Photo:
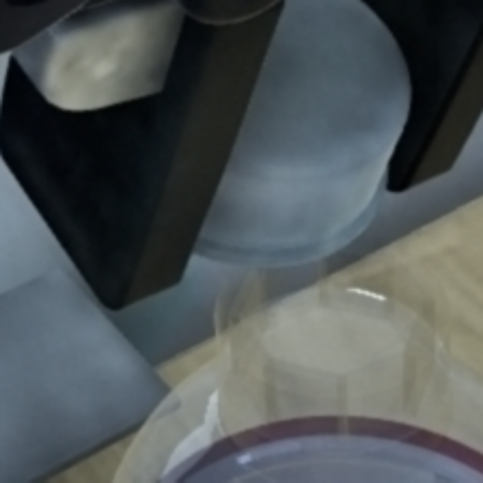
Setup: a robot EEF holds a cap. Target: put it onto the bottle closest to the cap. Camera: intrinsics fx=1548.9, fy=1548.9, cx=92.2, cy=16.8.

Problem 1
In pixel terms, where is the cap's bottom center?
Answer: [232, 140]

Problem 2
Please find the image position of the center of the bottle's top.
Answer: [331, 308]

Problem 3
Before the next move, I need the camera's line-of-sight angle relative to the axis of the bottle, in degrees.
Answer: 46

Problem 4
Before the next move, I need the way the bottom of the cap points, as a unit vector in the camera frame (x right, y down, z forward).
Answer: [-0.18, 0.70, 0.69]

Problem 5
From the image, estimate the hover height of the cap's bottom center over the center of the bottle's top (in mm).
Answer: 30.2

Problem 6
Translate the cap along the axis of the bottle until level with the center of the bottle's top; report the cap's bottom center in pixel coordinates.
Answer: [251, 370]

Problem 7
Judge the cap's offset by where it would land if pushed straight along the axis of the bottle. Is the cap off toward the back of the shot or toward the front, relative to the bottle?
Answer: Toward the front

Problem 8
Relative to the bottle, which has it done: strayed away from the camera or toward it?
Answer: toward

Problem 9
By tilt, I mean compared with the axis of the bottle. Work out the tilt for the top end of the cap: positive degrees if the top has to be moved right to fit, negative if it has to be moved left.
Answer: -18°

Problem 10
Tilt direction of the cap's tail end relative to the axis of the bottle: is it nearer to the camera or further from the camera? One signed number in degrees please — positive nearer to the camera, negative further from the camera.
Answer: 11
